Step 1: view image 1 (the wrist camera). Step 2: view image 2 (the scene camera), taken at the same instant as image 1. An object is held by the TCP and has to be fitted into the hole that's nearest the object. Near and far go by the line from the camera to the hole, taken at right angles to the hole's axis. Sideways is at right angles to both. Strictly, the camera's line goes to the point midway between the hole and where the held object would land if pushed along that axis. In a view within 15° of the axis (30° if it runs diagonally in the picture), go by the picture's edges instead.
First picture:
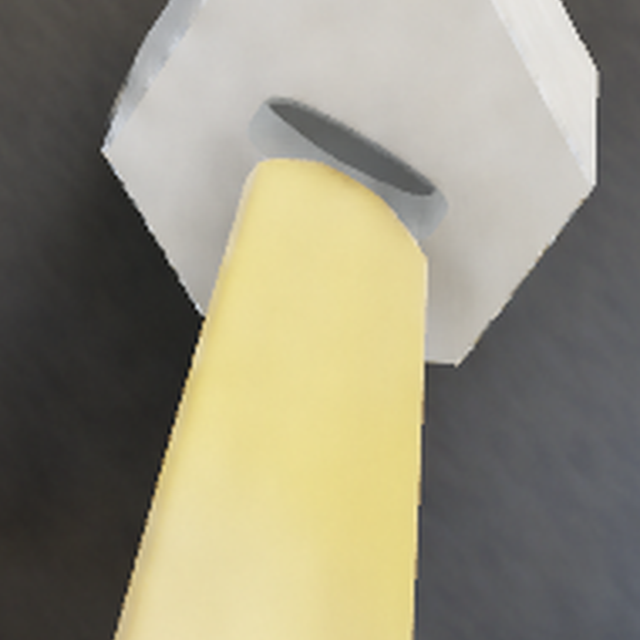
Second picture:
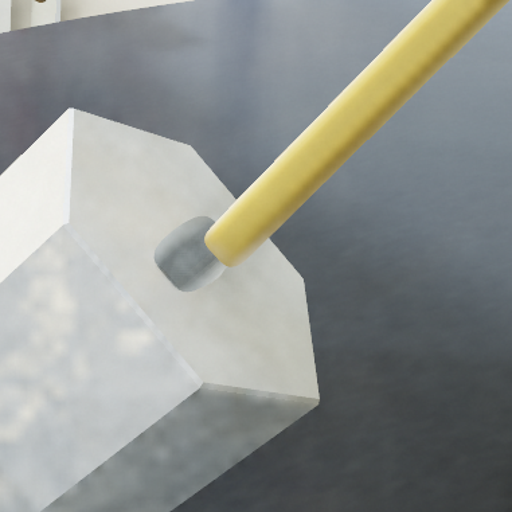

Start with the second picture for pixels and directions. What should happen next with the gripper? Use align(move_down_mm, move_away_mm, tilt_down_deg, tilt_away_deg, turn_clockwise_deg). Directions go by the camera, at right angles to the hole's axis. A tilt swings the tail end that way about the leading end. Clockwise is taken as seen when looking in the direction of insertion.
align(-1.7, -0.6, 3, 1, 0)
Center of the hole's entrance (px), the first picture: [347, 169]
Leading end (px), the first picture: [339, 203]
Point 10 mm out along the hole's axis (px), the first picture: [338, 213]
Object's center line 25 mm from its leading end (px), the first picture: [318, 306]
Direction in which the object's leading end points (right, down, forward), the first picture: [0.06, -0.37, 0.93]
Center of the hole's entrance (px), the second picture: [196, 253]
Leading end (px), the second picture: [229, 242]
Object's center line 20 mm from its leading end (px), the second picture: [341, 137]
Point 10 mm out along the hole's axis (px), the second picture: [252, 205]
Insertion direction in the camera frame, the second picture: [-0.62, 0.54, 0.56]
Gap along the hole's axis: 4.2 mm
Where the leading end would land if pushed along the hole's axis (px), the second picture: [206, 262]
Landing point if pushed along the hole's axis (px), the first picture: [343, 185]
